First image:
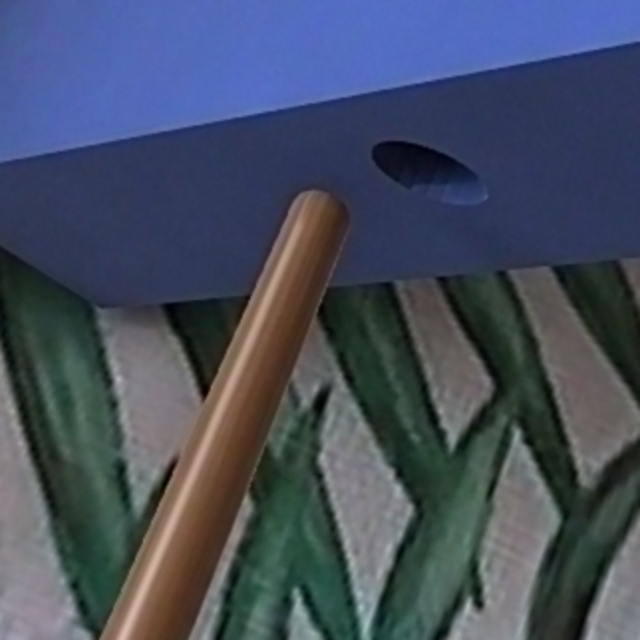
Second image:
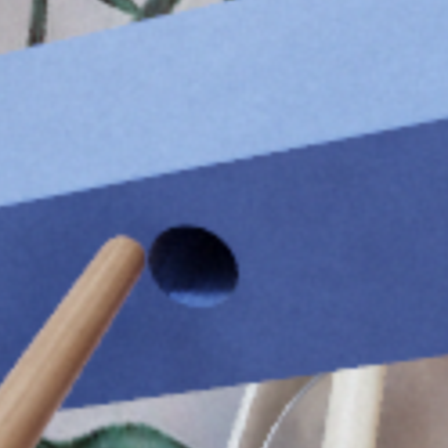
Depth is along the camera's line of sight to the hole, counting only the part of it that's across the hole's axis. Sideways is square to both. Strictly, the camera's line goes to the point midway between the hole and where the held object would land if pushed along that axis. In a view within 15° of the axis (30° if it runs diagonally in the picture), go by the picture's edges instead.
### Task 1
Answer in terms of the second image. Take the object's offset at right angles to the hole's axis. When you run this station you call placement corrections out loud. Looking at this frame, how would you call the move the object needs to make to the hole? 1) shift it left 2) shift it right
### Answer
2
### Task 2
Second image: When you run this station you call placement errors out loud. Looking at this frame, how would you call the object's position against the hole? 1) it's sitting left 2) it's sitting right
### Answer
1
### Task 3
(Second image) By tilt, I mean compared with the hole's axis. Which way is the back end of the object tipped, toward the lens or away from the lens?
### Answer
Away from the lens
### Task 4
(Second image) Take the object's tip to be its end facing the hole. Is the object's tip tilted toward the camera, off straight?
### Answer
Yes.
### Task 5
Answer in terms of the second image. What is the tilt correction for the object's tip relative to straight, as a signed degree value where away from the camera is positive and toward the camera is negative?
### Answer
+1.7°
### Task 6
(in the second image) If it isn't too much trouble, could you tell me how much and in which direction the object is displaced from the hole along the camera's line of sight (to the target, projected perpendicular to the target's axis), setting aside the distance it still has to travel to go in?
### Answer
0.6 mm toward the camera
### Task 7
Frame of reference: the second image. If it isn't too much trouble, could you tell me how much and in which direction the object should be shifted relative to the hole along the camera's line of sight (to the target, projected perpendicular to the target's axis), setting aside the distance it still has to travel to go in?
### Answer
0.6 mm away from the camera
